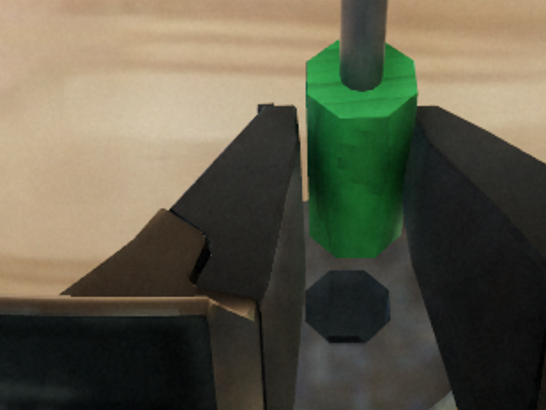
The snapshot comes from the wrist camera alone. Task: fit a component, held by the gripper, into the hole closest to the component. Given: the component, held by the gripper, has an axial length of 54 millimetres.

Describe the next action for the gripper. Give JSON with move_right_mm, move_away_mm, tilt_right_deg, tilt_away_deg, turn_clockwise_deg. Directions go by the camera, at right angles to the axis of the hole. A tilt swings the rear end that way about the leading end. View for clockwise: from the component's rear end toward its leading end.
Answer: {"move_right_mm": -0.3, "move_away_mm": 0.2, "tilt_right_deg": 0, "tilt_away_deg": -2, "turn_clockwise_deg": 0}
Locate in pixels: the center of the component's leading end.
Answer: (354, 221)
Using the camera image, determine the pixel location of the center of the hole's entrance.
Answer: (347, 305)
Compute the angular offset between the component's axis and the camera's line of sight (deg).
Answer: 33.8
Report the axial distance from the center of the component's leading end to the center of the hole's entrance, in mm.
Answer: 28.8
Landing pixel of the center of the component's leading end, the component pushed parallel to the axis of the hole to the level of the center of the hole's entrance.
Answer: (349, 307)
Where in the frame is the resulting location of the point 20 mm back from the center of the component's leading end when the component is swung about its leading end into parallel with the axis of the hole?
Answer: (359, 137)
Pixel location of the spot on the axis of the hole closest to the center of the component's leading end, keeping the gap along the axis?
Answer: (352, 219)
